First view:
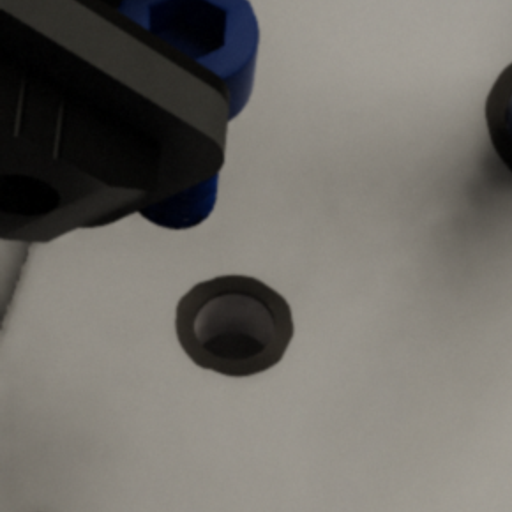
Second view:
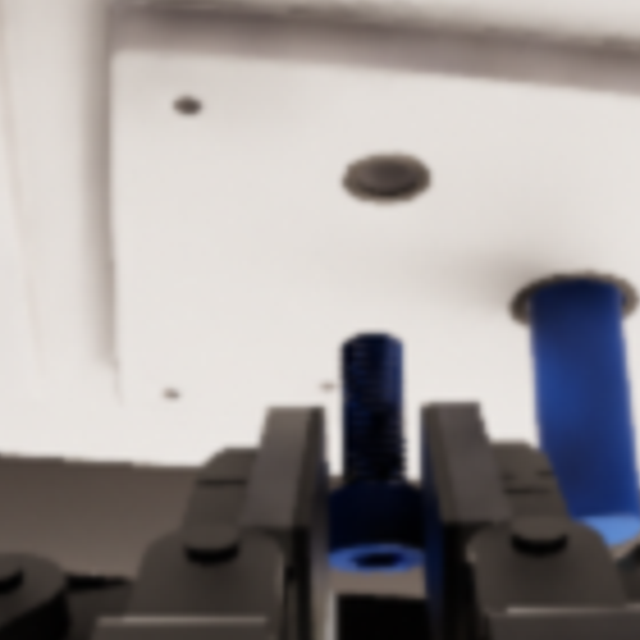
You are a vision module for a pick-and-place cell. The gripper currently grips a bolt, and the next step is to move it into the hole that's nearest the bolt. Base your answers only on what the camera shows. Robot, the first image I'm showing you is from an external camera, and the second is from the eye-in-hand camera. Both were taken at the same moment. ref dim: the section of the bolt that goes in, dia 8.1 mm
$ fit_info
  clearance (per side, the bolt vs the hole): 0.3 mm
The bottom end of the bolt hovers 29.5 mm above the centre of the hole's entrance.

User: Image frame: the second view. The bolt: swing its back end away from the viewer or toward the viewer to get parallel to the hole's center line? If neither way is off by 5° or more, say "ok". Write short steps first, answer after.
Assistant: If it were straight, the bolt would be seen about 63° from end-on
It's seen about 65° from end-on
Its back end leans 65 - 63 = 2° away from the viewer, so its leading end points toward the viewer
Answer: ok

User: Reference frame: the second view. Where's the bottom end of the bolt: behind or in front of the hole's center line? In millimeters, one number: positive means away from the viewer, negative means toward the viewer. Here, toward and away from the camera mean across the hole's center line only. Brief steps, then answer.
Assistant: The second view: leading end at [371, 344], hole at [387, 179]
The first view: leading end at [174, 197], hole at [234, 324]
Let g be the gap along the axis, d the offset away from the second view's camera, and s the offset to the right in the second view
s ≈ -2.4 mm
In the second view it looks 20.8 mm out along the axis: 0.82 g + 0.57 d = 20.8
In the first view it looks -6.3 mm across the axis (right is positive): 1.0 d + 0.06 s = -6.3
Solving: g = 29.6 mm, d = -6.2 mm
Answer: -6.2

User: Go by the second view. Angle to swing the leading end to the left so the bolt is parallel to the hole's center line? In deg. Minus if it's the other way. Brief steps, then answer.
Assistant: Leading end at [371, 344]
20 mm back along its center line: [375, 494]
If it were straight, that would be at [372, 491]
The difference has a component of 2.6 px to the right
At about 8.27 px/mm, that's 2.6 / 8.27 = 0.3 mm
Its back end leans asin(0.3 / 20) = 1° that way, so its leading end points to the left
Answer: -1

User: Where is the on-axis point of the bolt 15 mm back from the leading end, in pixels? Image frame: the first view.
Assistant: [180, 111]

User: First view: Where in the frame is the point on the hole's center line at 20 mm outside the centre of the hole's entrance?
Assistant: [237, 231]

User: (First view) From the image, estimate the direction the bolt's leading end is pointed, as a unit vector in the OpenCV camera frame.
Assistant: [-0.22, 0.48, 0.85]

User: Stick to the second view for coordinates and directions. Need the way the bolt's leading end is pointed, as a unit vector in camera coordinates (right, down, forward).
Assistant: [-0.01, -0.90, 0.44]

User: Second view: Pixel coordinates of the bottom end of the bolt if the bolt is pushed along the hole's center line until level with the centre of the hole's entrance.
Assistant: [369, 155]

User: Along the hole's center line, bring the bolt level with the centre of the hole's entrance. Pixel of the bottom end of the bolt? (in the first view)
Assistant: [176, 339]
